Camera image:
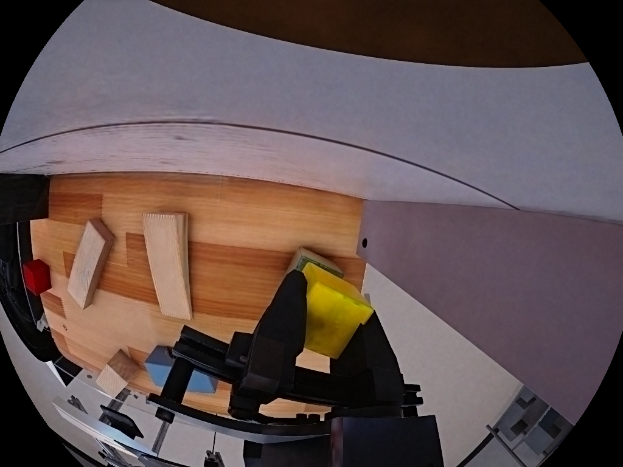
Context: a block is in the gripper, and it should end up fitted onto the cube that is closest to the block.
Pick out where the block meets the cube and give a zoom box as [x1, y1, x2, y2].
[270, 220, 390, 340]
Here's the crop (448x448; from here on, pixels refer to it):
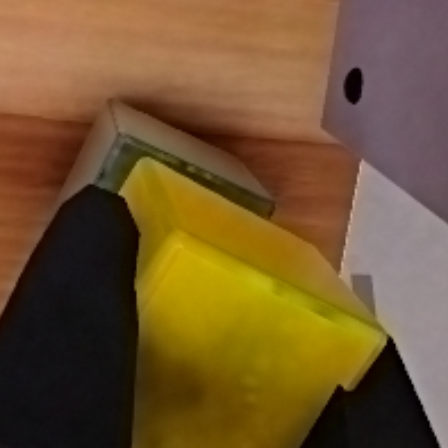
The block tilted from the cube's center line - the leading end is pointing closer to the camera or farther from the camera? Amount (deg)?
0°
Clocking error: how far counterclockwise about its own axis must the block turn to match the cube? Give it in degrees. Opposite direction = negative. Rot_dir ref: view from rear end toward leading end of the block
+4
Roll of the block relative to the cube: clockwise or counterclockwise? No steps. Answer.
clockwise
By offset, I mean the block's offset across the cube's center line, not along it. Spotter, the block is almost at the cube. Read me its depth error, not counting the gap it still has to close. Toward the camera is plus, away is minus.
+3.9 mm
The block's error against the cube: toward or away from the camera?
Toward
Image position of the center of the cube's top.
(162, 246)
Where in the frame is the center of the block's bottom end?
(177, 287)
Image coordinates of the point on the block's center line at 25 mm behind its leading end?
(213, 379)
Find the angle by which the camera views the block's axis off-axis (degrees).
27°
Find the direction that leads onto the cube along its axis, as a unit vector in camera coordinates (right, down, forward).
[-0.13, -0.15, 0.98]
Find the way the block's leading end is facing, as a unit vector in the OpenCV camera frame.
[-0.13, -0.15, 0.98]
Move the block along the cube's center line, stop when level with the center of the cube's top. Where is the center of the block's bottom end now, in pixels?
(154, 226)
